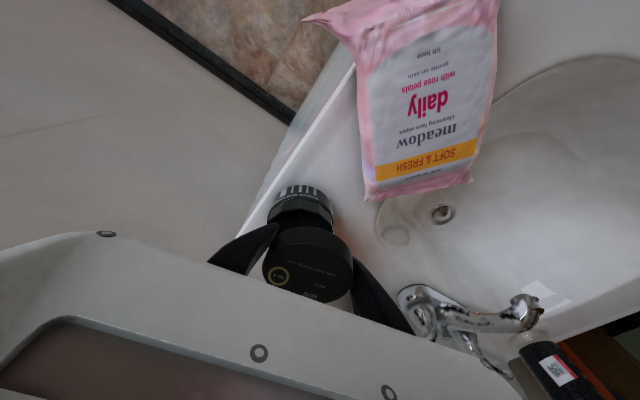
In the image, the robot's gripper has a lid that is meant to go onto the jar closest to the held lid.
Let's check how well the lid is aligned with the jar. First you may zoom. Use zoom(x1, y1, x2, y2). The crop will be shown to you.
zoom(230, 170, 410, 350)
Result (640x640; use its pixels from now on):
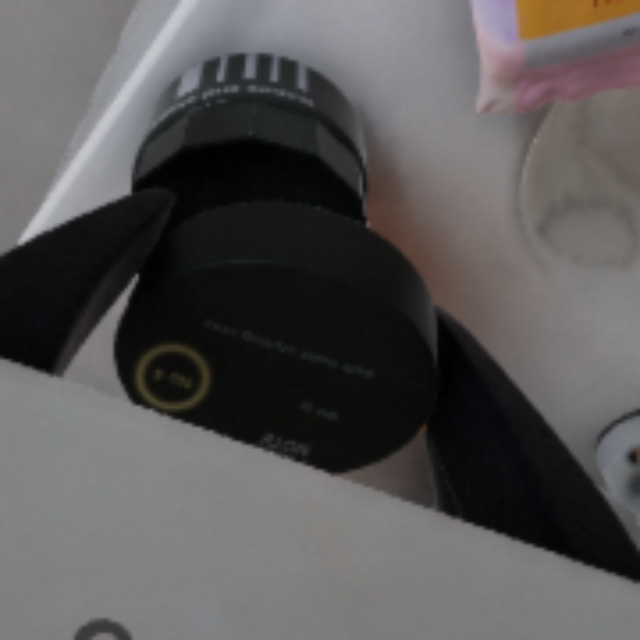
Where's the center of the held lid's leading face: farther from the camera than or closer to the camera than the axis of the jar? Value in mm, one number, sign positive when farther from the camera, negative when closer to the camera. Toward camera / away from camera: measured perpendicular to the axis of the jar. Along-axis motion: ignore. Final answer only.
5
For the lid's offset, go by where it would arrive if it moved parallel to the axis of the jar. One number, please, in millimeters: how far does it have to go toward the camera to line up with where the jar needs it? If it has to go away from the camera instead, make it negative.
+5 mm
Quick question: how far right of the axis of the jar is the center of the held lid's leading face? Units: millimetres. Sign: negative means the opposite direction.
11
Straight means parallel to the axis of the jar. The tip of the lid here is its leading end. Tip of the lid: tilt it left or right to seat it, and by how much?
Left by 7°
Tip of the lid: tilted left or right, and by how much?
Right by 7°
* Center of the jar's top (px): (246, 238)
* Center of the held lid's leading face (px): (284, 315)
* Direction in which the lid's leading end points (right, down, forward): [0.10, -0.52, 0.85]
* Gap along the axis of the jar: 21 mm
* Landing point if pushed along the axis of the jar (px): (286, 254)
